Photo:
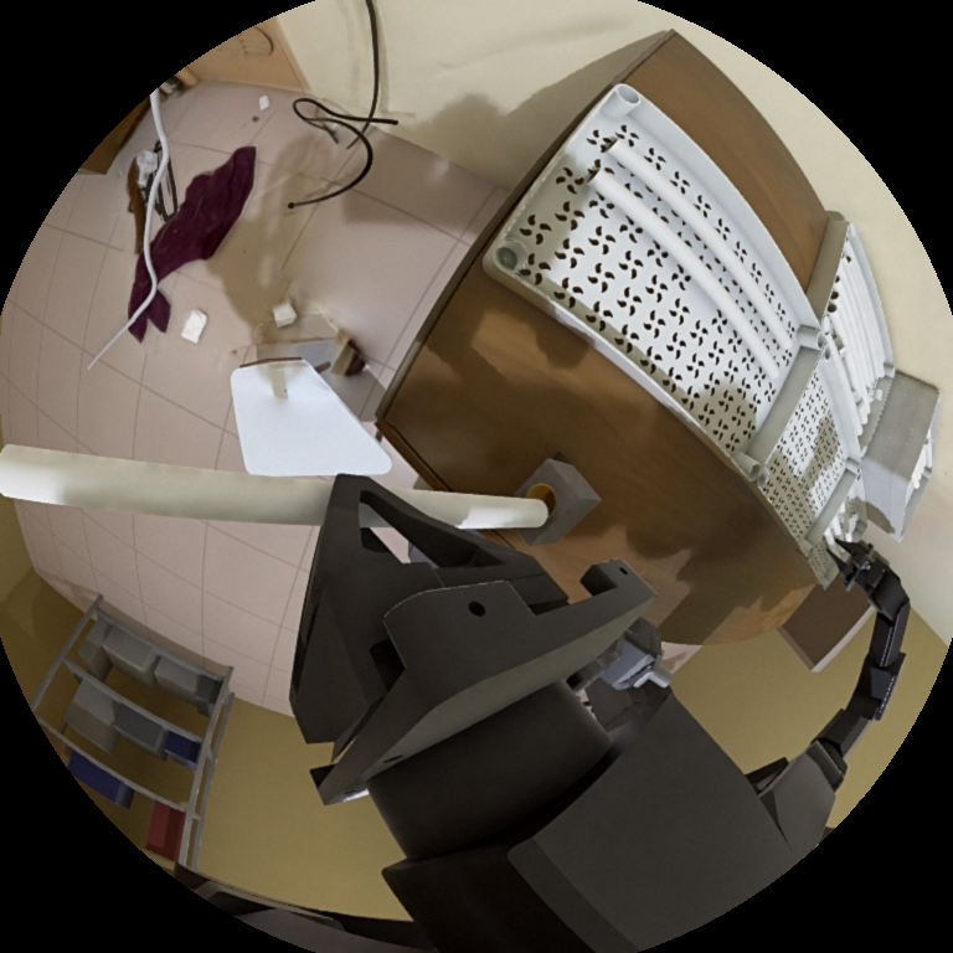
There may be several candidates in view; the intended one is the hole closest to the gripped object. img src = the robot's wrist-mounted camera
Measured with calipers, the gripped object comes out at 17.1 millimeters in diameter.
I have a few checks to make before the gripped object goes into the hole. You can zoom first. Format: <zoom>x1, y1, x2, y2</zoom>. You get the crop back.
<zoom>460, 440, 590, 570</zoom>
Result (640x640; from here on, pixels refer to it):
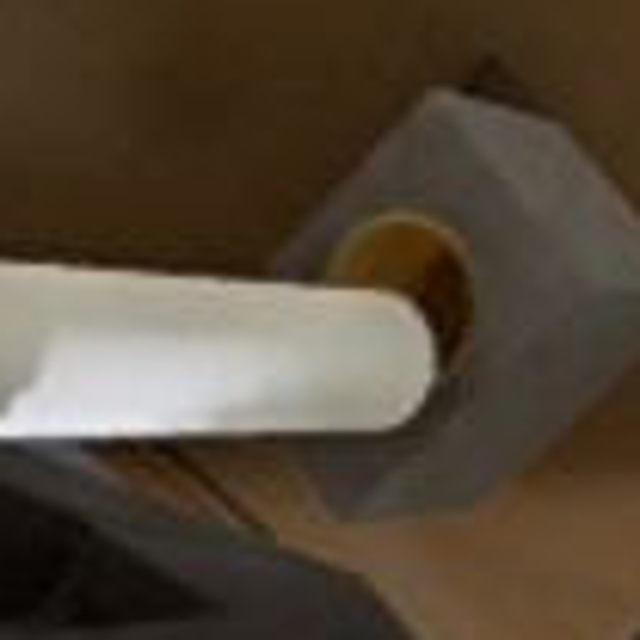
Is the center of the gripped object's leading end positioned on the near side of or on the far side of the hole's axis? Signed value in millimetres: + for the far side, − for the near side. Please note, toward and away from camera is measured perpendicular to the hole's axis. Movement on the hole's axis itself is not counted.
-0.2
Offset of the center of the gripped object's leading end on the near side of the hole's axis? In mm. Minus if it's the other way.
0.2
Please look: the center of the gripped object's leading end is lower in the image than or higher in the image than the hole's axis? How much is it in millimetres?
Lower, 7.1 mm
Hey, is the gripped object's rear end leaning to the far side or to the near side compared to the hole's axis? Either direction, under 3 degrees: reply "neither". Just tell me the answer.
Far side
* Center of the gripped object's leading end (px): (377, 360)
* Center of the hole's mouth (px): (398, 305)
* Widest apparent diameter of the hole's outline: 169 px
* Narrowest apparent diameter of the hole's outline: 145 px
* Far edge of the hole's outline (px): (326, 303)
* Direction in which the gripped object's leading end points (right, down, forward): [0.73, 0.09, 0.68]
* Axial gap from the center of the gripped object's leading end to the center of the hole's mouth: 4.9 mm
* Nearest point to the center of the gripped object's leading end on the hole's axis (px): (378, 303)
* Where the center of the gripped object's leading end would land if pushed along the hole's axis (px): (397, 360)
